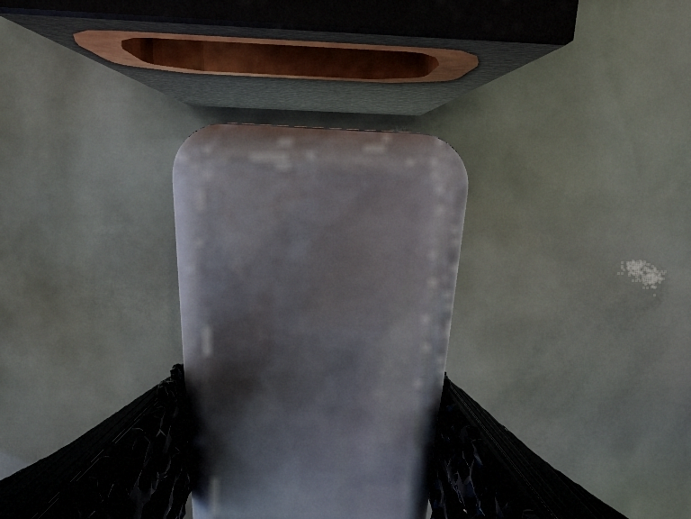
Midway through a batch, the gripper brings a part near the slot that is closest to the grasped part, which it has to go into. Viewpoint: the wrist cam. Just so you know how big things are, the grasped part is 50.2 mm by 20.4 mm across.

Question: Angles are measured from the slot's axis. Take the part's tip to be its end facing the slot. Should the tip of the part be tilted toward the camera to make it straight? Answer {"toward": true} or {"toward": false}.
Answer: {"toward": false}
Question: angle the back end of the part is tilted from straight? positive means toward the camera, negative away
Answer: -4.6°
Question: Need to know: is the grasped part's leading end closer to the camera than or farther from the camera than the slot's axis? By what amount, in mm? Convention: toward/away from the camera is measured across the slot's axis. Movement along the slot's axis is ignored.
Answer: Closer, 4.7 mm
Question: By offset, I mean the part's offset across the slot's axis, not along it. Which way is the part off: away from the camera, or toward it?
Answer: toward
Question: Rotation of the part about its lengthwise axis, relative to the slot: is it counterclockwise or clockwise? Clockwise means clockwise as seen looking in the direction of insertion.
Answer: Counterclockwise
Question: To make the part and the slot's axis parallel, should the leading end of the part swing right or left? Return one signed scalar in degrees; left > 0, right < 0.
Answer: 0.5
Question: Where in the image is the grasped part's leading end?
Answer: [324, 127]
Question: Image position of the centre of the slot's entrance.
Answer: [286, 62]
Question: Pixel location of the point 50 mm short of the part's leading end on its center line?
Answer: [315, 384]
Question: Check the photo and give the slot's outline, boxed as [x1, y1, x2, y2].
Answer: [121, 38, 437, 79]
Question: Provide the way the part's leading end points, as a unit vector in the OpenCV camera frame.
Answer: [0.05, -0.96, -0.28]
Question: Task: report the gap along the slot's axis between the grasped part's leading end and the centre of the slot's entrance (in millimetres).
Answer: 11.0 mm
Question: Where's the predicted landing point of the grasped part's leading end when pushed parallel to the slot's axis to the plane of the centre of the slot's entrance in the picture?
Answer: [326, 58]
